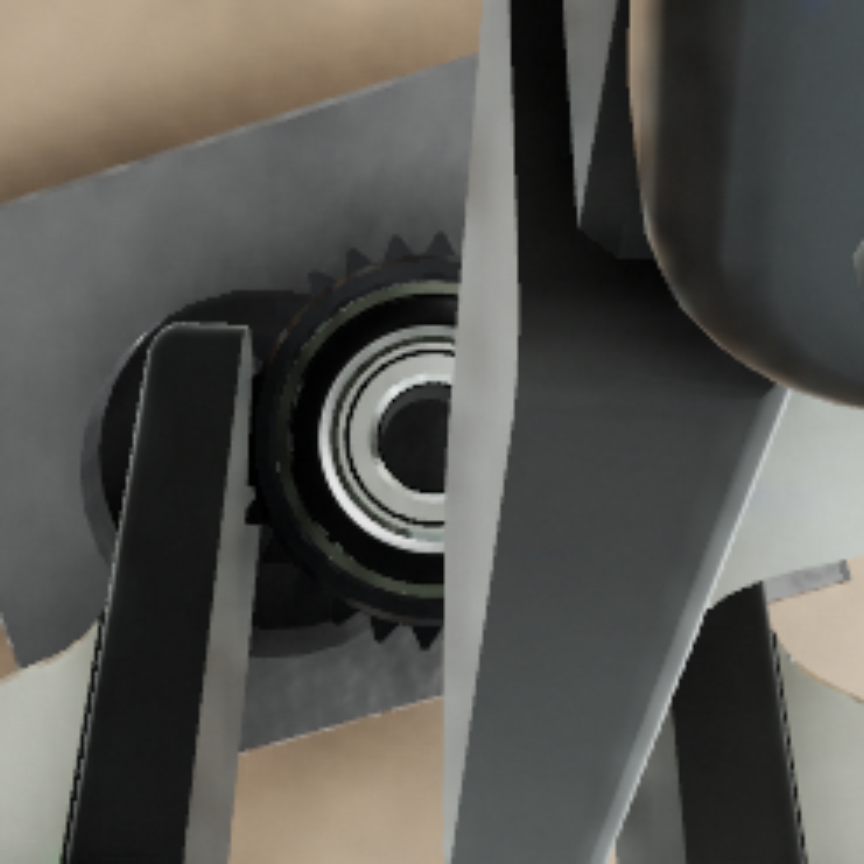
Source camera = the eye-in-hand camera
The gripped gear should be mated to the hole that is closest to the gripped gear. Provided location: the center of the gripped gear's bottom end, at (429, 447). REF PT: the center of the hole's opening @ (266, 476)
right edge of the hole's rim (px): (455, 478)
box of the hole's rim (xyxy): [81, 291, 453, 656]
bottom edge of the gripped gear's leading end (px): (429, 637)
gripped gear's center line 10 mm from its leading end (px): (432, 439)
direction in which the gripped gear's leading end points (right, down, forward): [0.03, 0.12, 0.99]
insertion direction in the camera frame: [0.03, -0.13, 0.99]
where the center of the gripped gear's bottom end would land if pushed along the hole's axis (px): (428, 436)
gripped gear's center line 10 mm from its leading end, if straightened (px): (432, 474)
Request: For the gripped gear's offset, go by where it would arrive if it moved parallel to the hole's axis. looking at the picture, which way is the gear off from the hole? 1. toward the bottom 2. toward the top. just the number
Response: 2
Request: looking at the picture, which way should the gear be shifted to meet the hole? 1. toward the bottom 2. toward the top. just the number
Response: 1
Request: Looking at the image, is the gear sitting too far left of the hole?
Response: No
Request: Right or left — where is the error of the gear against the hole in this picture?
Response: Right
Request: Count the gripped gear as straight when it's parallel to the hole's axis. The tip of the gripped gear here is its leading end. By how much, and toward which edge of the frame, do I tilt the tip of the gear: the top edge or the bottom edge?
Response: 14° toward the top edge
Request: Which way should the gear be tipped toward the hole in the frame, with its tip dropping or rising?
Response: rising
